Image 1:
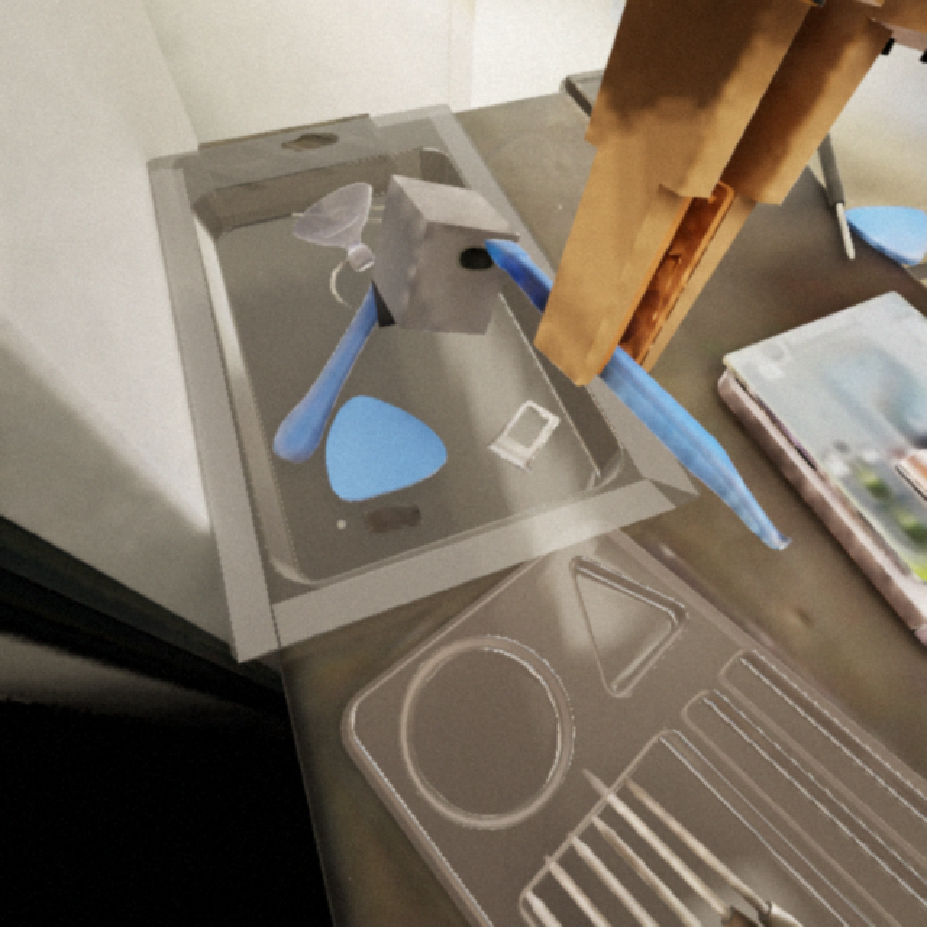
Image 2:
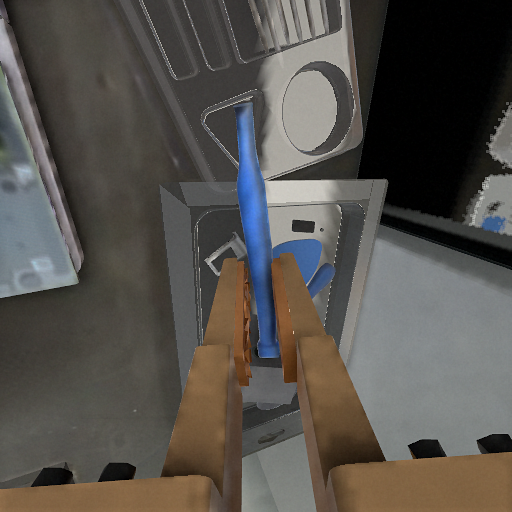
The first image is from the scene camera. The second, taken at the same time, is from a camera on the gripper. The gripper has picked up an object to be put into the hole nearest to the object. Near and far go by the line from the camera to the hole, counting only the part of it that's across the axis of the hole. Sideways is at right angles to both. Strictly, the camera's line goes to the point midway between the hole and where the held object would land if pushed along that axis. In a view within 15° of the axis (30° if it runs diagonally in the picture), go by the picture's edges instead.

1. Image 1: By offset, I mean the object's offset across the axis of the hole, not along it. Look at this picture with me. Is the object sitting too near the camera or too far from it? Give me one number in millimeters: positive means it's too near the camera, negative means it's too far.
+4.7 mm
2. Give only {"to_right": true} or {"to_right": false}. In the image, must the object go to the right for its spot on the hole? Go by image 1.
{"to_right": false}
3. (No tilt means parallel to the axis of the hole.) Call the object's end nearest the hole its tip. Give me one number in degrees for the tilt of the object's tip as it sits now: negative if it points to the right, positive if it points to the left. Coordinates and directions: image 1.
+2°
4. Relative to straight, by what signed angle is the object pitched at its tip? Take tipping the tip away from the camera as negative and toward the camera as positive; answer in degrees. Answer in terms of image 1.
+13°
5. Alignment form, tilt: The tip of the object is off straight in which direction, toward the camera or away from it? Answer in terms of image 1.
The tip is off straight by 13° toward the camera.
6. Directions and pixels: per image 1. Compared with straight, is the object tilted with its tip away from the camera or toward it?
It's tilted with its tip toward the camera.
